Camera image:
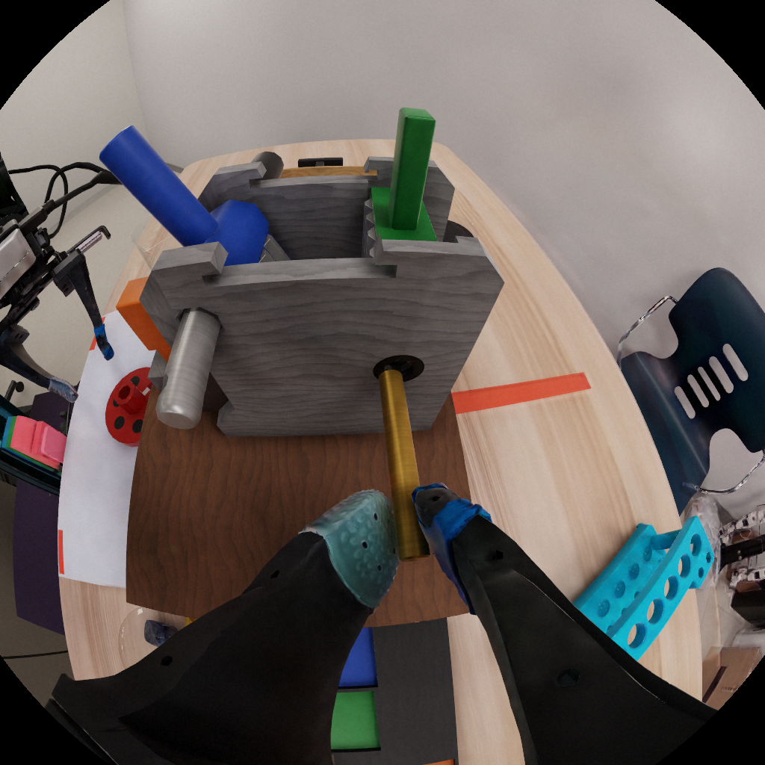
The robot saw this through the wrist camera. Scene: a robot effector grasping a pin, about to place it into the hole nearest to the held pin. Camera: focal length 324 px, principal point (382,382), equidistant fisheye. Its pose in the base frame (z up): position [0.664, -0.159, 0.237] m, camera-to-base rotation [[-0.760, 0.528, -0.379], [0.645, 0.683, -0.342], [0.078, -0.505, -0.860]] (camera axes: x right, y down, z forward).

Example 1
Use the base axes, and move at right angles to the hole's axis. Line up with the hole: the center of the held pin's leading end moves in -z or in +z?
-z
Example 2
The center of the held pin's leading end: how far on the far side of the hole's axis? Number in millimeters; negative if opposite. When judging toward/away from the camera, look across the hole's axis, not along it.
-1.9
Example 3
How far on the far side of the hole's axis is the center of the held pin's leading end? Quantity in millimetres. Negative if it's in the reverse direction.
-1.9
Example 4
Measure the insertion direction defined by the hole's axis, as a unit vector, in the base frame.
[-0.60, -0.80, 0.01]
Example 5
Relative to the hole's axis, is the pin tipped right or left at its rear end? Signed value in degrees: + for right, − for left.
2
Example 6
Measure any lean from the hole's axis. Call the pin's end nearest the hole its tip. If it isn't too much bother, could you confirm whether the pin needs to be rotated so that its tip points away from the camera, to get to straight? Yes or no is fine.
No
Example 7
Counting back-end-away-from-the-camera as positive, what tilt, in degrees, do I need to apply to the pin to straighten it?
8 degrees
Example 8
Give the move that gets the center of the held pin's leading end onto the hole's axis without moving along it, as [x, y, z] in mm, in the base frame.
[-2.8, 2.1, -1.3]
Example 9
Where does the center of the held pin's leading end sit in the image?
(390,376)
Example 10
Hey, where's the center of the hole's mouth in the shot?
(398,369)
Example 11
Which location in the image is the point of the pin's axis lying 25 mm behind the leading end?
(399,442)
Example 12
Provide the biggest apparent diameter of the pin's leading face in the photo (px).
24
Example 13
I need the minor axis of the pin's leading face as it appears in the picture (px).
15
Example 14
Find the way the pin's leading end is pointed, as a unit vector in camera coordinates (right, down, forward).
[-0.09, -0.79, 0.61]
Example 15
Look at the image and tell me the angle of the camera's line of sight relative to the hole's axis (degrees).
58
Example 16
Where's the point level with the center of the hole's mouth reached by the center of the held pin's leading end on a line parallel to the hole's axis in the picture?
(389,367)
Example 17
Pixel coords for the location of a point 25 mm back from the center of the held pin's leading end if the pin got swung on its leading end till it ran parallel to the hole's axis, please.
(396,446)
